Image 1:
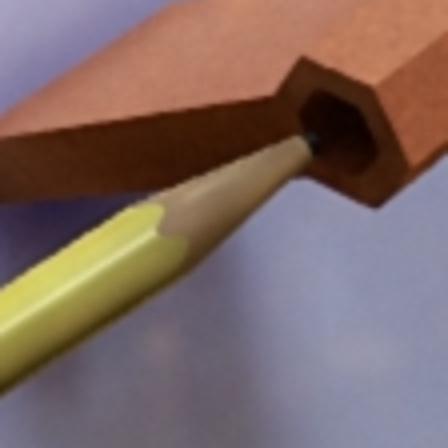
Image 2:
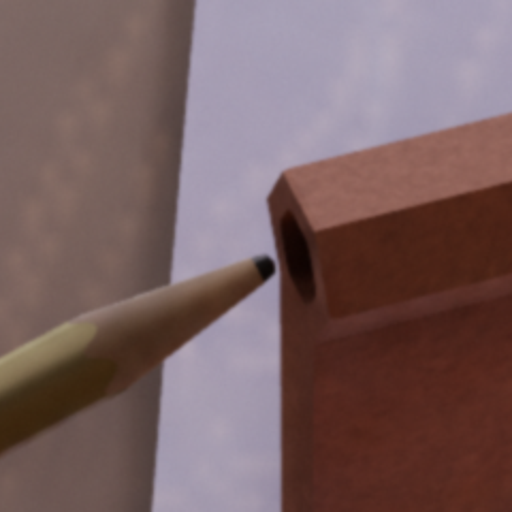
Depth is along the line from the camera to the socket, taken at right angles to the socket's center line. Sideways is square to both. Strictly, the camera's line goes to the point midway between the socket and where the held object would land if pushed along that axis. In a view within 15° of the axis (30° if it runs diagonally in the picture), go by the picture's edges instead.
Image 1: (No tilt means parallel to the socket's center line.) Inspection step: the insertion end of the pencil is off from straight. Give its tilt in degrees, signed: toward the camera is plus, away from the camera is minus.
17.6°
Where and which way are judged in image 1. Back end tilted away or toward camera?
away
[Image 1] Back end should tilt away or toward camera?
toward
